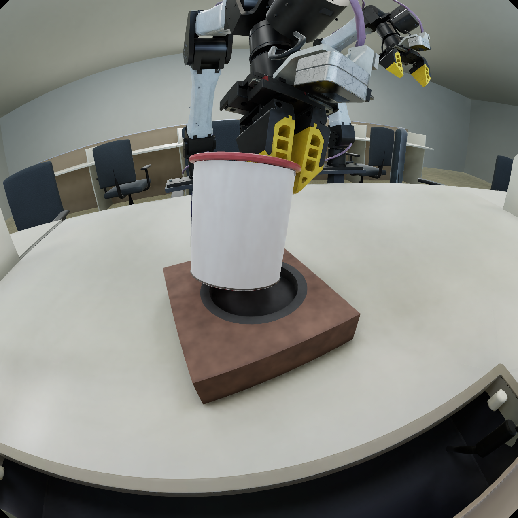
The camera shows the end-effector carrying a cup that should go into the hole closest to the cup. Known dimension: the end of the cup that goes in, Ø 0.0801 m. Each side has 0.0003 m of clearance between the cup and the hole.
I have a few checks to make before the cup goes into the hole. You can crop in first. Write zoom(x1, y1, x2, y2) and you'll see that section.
zoom(120, 110, 340, 330)
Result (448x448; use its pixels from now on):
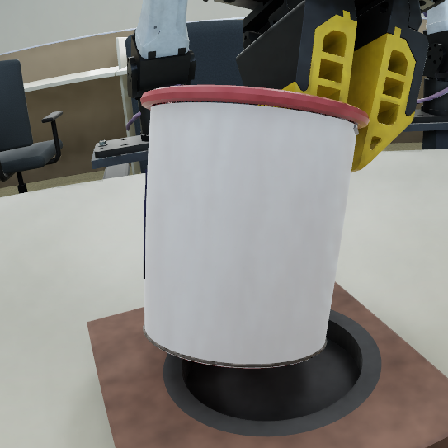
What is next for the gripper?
Tilt the cup's upper end 9° left and 15° closer to the camera, pivoting on its leading end. Shift the cup 0.0152 m right and 0.0030 m closer to the camera. Then push it straight in.
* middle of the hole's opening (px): (271, 357)
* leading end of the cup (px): (234, 334)
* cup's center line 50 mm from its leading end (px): (244, 219)
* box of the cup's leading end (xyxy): [143, 307, 325, 371]
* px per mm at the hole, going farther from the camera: 1.4
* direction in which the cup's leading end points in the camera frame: [-0.10, 0.96, 0.27]
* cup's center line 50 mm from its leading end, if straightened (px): (223, 227)
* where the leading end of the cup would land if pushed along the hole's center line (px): (237, 356)
